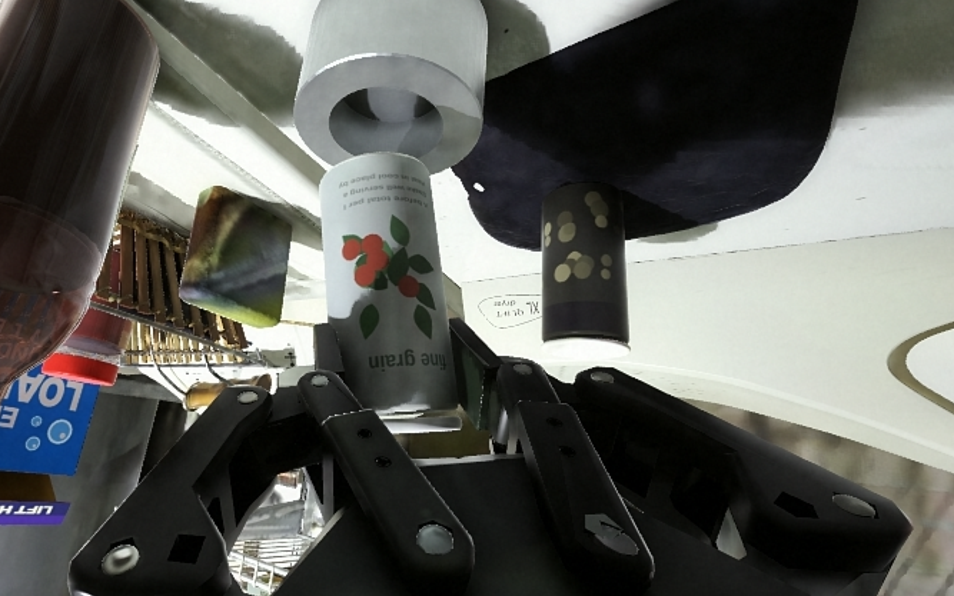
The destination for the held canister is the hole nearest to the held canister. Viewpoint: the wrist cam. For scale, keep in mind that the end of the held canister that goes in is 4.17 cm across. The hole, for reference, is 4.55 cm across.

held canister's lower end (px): [373, 179]
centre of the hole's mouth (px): [384, 129]
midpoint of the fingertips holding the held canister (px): [385, 342]
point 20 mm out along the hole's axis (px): [379, 171]
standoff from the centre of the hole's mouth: 25 mm
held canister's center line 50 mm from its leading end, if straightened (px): [356, 303]
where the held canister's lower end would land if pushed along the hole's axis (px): [381, 124]

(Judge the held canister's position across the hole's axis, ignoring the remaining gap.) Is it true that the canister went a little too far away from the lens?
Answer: No

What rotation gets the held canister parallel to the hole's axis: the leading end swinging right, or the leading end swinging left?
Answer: right

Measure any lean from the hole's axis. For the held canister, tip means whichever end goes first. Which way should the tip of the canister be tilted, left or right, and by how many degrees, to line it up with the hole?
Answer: Right, 10.9 degrees

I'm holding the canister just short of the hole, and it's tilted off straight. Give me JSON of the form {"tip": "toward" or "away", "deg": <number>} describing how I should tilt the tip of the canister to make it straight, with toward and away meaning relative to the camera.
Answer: {"tip": "away", "deg": 4.6}

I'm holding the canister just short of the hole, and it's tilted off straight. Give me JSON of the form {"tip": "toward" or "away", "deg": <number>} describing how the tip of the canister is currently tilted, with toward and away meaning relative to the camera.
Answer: {"tip": "toward", "deg": 4.6}
